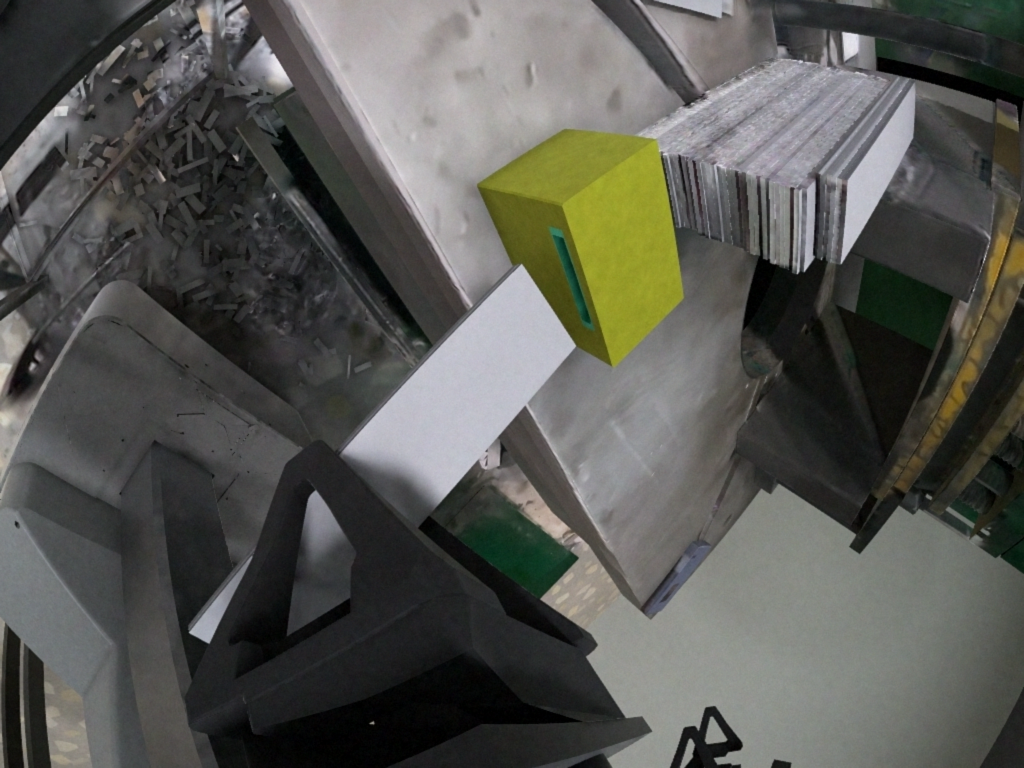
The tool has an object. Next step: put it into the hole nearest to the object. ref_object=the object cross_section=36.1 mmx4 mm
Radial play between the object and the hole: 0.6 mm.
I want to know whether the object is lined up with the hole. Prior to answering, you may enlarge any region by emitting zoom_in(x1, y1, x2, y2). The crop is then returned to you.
zoom_in(190, 170, 700, 680)
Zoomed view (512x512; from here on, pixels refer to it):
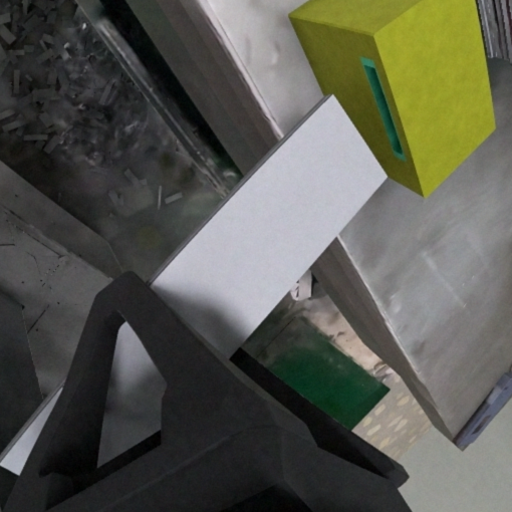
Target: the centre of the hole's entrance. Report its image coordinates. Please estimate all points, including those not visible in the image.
(385, 112)
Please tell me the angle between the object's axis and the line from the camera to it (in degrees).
65 degrees
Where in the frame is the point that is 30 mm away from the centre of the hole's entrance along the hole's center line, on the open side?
(318, 169)
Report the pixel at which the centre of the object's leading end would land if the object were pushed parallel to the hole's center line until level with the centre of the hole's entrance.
(381, 117)
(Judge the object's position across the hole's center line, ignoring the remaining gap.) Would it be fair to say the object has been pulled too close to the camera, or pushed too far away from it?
pushed
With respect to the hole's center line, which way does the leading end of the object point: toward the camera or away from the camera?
away
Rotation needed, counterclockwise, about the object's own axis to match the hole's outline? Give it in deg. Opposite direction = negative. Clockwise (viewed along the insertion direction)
-15
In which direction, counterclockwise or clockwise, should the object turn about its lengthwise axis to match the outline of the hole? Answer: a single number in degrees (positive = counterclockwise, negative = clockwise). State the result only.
-15
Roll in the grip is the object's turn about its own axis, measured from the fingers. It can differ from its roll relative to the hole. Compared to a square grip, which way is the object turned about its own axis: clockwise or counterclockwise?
counterclockwise
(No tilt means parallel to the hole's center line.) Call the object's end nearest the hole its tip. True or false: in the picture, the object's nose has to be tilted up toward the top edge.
False
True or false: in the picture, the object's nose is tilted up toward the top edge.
True
